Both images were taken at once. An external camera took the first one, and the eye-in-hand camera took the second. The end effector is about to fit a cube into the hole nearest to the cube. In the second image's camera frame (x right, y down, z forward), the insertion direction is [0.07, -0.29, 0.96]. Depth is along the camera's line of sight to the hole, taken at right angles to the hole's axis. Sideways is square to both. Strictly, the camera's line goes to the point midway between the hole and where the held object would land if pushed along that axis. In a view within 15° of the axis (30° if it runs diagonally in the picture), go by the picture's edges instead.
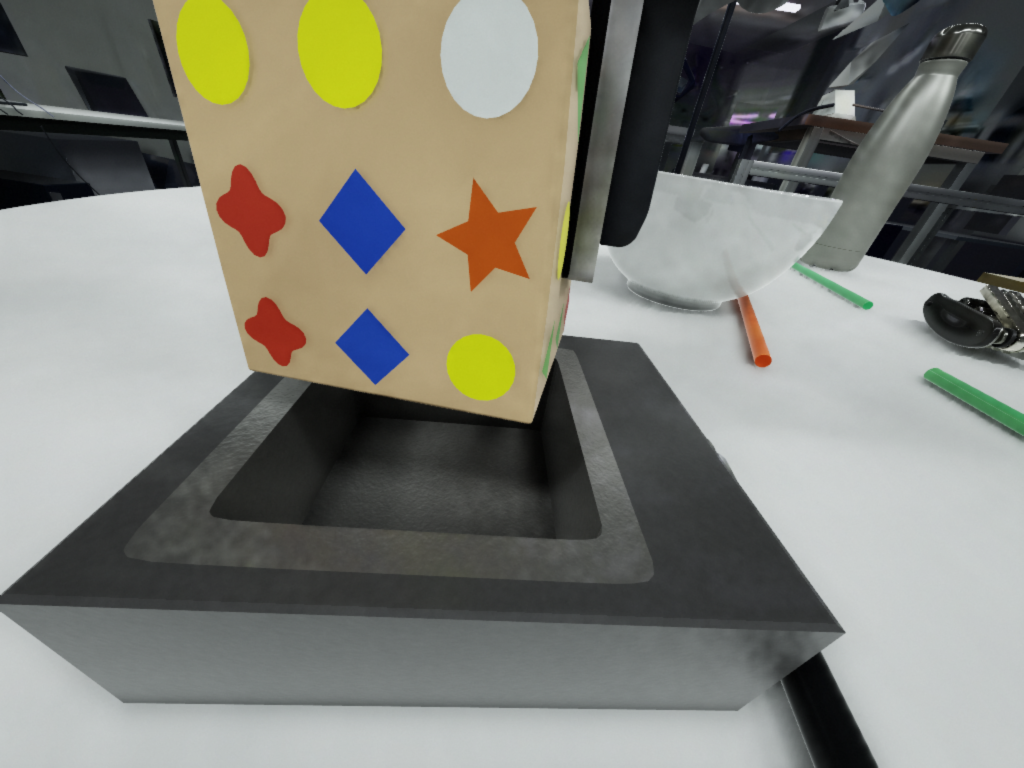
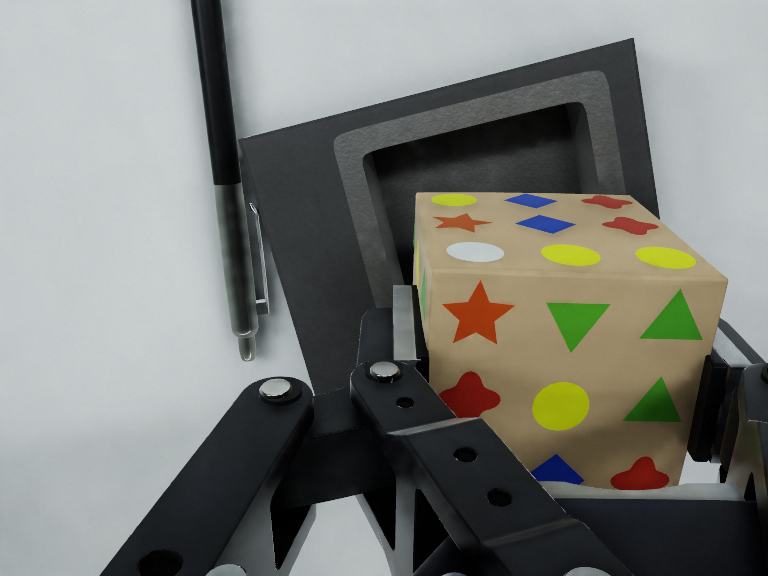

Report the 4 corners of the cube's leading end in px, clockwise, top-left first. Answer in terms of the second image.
x=415, y=189, x=631, y=193, x=602, y=379, x=409, y=376
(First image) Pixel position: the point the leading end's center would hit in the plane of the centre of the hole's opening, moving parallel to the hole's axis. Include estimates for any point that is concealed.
x=440, y=374
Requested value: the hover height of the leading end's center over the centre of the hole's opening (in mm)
6.8 mm
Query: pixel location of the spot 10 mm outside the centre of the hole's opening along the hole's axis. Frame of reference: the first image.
x=441, y=370
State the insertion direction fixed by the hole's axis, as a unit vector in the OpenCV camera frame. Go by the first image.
[-0.12, 0.83, 0.54]
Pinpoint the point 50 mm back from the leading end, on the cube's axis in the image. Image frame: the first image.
x=440, y=86
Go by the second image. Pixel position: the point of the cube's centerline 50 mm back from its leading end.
x=555, y=390
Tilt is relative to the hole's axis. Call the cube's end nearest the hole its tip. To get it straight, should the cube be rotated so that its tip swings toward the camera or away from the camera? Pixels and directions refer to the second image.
Away from the camera
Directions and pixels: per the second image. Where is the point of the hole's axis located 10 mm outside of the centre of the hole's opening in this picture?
x=495, y=243
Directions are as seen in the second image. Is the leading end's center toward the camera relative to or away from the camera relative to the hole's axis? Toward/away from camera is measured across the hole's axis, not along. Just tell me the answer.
away
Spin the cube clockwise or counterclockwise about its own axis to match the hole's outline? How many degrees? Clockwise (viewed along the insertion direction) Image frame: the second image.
counterclockwise, 15°
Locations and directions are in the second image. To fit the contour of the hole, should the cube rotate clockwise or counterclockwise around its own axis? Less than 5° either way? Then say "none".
counterclockwise
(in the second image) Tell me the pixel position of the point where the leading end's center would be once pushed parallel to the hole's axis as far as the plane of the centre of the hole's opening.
x=511, y=282
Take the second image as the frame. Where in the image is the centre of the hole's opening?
x=492, y=235
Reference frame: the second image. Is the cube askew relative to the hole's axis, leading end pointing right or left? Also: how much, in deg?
left, 1°
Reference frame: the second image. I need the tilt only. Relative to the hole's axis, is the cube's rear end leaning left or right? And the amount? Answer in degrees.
right, 1°
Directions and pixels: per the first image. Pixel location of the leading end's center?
x=440, y=350
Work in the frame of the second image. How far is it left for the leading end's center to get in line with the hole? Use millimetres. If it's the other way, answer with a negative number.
0.3
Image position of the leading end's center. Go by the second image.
x=514, y=289
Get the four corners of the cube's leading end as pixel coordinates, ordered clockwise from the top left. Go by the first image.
x=245, y=373, x=395, y=310, x=563, y=335, x=530, y=430
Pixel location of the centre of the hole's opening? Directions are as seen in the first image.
x=441, y=409
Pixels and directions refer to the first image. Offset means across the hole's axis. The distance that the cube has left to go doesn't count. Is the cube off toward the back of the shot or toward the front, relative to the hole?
Toward the back
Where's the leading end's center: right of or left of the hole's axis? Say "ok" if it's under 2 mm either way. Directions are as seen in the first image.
ok
